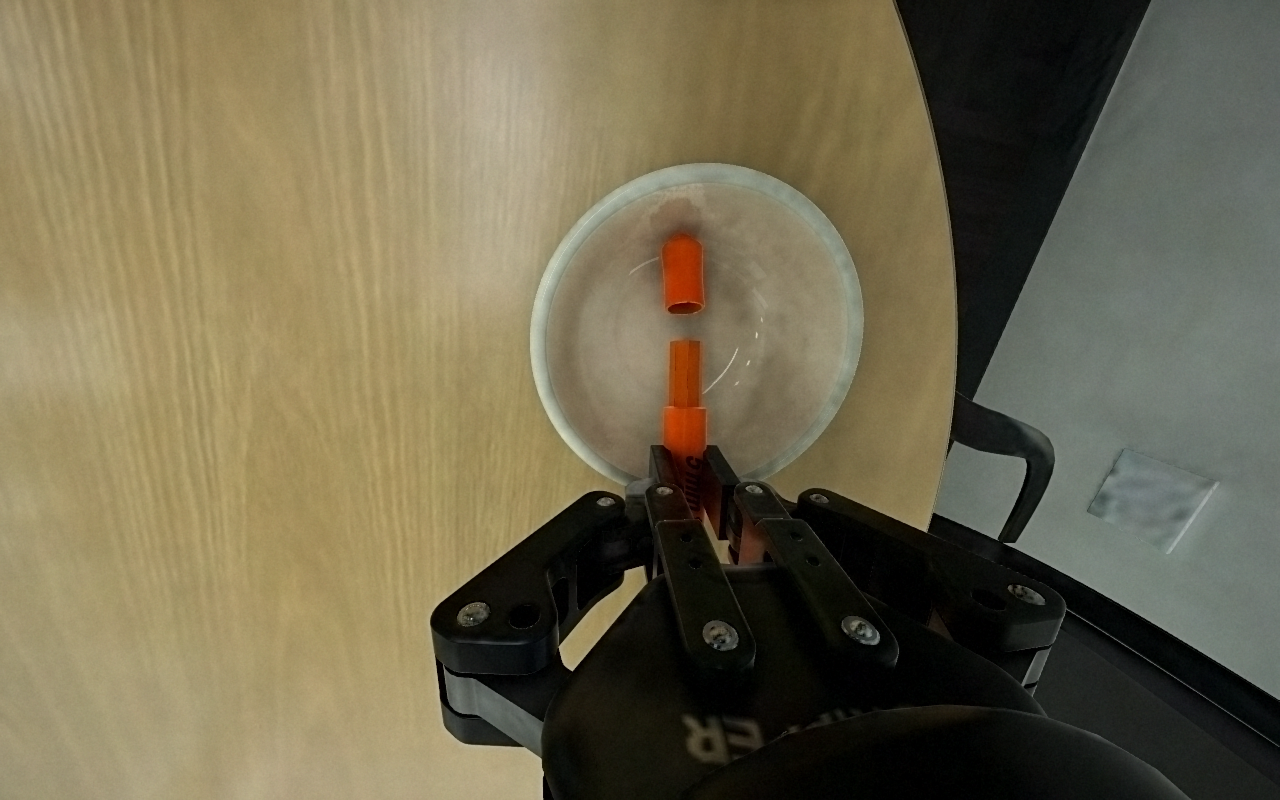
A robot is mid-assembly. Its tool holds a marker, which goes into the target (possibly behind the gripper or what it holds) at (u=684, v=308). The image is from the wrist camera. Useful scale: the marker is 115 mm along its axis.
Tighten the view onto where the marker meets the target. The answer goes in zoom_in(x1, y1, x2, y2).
zoom_in(550, 200, 790, 440)
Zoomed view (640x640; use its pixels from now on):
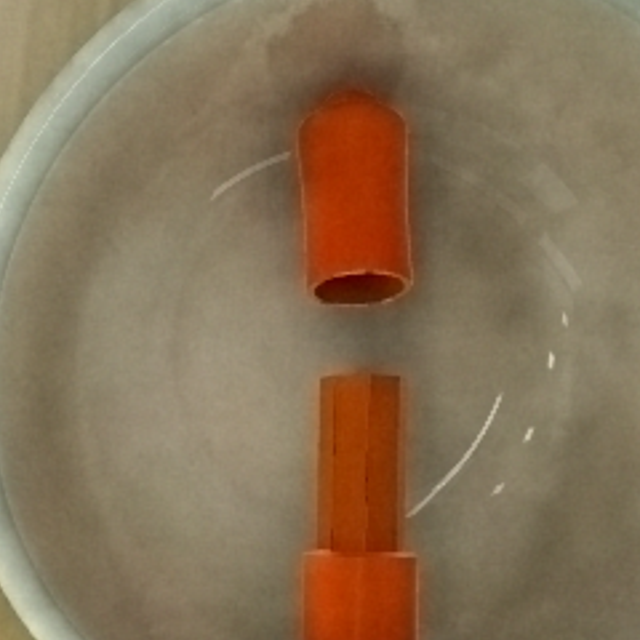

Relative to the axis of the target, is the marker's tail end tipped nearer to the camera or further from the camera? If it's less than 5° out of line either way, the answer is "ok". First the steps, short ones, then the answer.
If it were straight, the marker would be seen about 75° from end-on
It's seen about 84° from end-on
Its tail end leans 84 - 75 = 9° further from the camera, so its leading end points nearer to the camera
Final answer: further

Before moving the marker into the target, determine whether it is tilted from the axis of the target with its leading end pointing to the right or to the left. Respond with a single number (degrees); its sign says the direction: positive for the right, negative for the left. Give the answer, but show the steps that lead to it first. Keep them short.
Leading end at [363, 378]
30 mm back along its center line: [360, 572]
If it were straight, that would be at [373, 572]
The difference has a component of 13.2 px to the left
At about 6.58 px/mm, that's 13.2 / 6.58 = 2.0 mm
Its tail end leans asin(2.0 / 30) = 4° that way, so its leading end points to the right
Final answer: +4

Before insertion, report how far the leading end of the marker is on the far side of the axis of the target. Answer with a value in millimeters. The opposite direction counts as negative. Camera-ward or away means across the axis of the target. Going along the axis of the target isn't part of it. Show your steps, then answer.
Leading end at [363, 378], target at [359, 289]
Gap along the axis ≈ 17.7 mm
Pushed straight in, it lands at [358, 267]
Its miss has a component of 21.5 px nearer to the camera
Scale that way ≈ 2.17 px/mm
Offset = 21.5 / 2.17 = 9.9 mm
Final answer: -9.9
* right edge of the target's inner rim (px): [405, 285]
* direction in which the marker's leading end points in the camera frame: [0.01, -1.00, -0.05]
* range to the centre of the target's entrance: 18.3 cm
